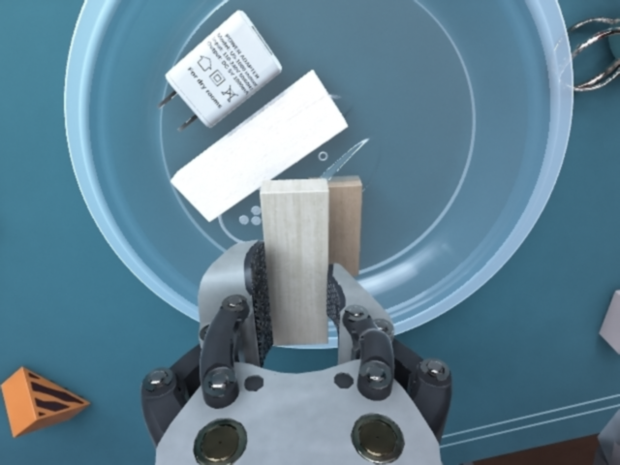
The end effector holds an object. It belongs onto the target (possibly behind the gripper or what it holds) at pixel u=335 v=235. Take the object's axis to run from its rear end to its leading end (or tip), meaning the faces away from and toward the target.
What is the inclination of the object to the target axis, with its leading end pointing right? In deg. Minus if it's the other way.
0
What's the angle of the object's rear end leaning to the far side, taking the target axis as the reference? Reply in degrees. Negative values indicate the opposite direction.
-1
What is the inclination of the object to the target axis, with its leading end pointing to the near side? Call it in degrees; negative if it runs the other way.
-1
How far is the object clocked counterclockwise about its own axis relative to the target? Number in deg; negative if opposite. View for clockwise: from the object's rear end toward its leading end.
-1
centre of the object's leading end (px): (297, 261)
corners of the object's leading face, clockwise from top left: (262, 180), (326, 178), (326, 325), (274, 327)
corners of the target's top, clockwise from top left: (307, 186), (363, 184), (359, 277), (310, 279)
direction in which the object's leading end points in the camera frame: [-0.03, -0.49, 0.87]
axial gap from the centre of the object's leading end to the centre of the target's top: 21.2 mm
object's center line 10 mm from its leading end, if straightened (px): (298, 272)
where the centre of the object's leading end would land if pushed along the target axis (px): (297, 240)
